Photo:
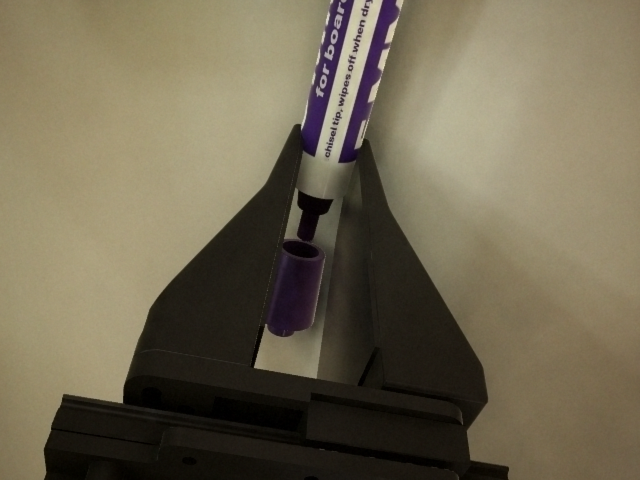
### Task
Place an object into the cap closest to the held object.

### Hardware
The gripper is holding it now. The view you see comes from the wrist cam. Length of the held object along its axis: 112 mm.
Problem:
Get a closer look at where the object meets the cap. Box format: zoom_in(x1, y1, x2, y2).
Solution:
zoom_in(210, 120, 390, 300)
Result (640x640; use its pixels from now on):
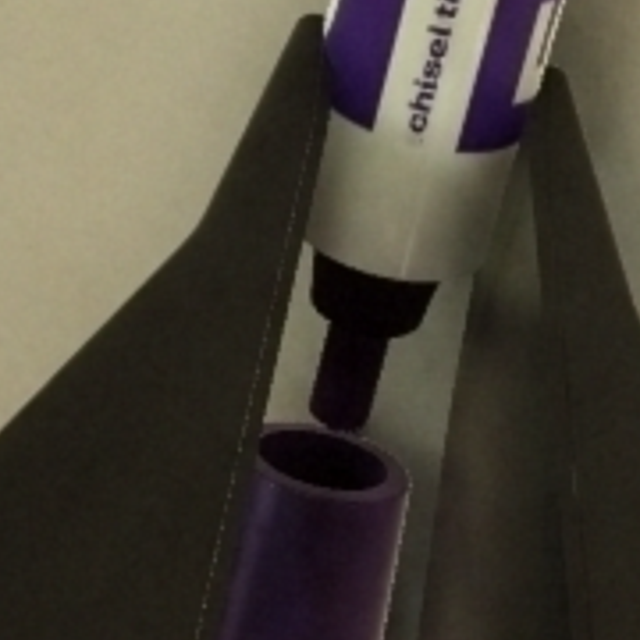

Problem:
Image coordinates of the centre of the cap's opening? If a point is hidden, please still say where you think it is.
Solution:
[322, 459]

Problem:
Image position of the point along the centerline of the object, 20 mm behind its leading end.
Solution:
[389, 219]

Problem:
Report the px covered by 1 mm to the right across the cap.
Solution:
12.0

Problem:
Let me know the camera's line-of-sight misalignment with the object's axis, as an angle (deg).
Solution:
58

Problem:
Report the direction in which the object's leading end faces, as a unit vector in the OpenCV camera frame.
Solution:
[-0.23, 0.82, 0.52]

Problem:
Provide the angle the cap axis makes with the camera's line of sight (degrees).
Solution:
67

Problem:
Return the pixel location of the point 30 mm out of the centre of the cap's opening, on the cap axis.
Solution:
[407, 118]

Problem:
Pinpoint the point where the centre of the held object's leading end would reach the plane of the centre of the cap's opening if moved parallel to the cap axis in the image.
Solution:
[322, 475]

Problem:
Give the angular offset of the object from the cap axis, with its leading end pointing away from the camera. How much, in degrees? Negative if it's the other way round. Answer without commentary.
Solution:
+10

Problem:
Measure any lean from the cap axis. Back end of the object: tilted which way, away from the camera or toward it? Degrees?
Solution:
Toward the camera, 10°

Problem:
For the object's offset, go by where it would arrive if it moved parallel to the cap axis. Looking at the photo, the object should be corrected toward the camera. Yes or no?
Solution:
No

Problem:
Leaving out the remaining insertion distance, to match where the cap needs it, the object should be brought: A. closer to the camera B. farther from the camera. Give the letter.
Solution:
B
